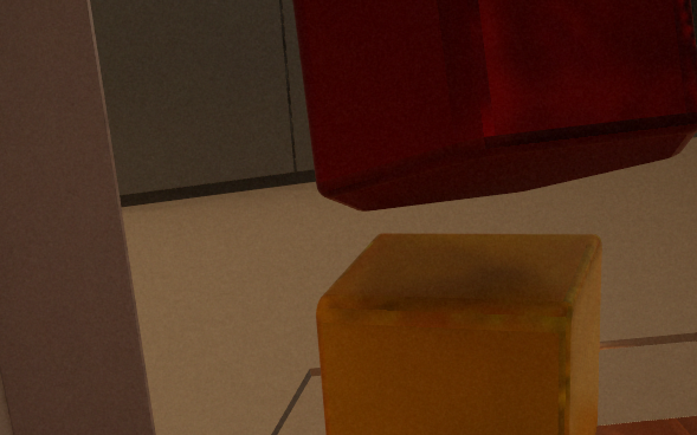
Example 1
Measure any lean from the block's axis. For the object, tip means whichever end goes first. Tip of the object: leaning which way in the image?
Right
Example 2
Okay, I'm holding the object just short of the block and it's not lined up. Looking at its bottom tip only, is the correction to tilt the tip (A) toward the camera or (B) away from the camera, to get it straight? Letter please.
B
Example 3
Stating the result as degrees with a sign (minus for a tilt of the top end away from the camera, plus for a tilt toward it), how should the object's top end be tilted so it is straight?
+22°
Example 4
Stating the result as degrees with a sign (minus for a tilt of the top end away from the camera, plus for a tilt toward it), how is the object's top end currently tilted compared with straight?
-22°
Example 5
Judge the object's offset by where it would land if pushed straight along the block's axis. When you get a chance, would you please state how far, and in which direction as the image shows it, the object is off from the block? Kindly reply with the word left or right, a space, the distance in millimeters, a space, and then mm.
right 5.0 mm
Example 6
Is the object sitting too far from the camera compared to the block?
No
